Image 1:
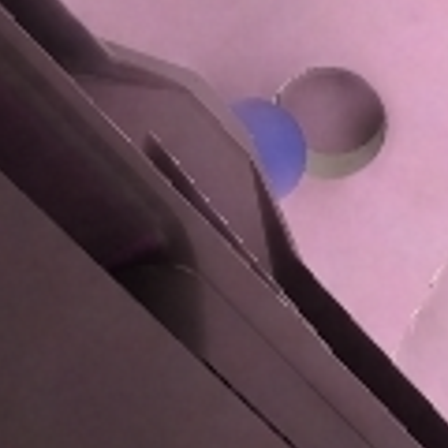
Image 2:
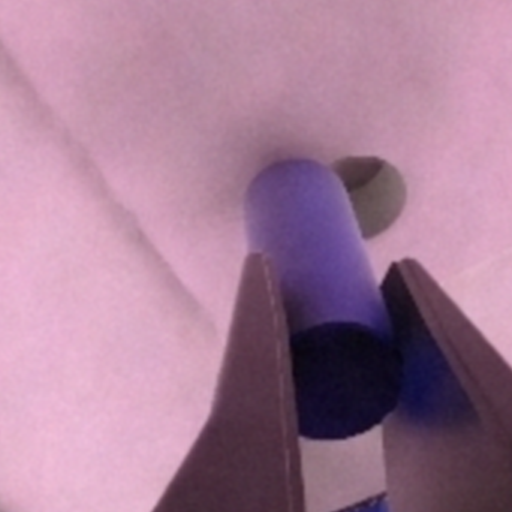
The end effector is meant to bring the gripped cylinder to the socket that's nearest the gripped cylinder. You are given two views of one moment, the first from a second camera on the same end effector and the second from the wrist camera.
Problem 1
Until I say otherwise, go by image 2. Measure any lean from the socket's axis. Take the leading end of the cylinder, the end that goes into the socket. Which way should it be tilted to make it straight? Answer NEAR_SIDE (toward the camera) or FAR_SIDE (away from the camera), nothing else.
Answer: NEAR_SIDE

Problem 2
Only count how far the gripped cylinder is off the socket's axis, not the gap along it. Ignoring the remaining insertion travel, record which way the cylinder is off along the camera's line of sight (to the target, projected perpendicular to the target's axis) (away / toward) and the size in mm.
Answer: Toward, 6 mm

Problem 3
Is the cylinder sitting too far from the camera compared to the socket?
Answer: No

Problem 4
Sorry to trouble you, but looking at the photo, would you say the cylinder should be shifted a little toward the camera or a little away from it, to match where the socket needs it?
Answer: away

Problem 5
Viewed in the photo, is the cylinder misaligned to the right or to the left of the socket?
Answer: Left

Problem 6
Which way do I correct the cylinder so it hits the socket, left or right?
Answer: right
